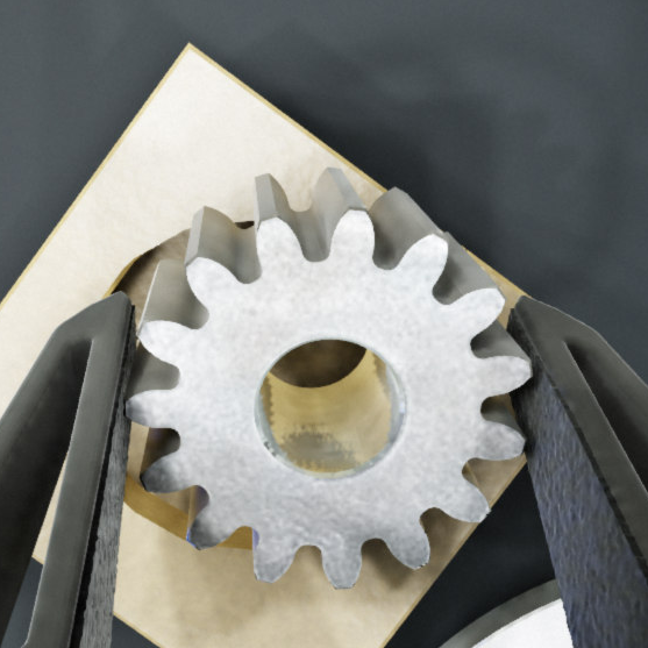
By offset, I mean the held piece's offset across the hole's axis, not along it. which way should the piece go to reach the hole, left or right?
left

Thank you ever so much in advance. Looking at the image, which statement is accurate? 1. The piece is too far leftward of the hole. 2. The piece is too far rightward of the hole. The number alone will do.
2

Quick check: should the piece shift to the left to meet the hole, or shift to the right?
It should shift to the left.

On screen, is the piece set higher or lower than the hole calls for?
higher

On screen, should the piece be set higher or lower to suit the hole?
lower

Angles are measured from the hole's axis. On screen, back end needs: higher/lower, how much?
Higher, 10°

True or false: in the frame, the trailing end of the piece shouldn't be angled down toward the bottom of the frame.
True

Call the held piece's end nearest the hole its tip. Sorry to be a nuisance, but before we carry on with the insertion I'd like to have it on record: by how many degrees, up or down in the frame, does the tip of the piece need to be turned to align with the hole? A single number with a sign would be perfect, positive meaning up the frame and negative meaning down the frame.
-10°
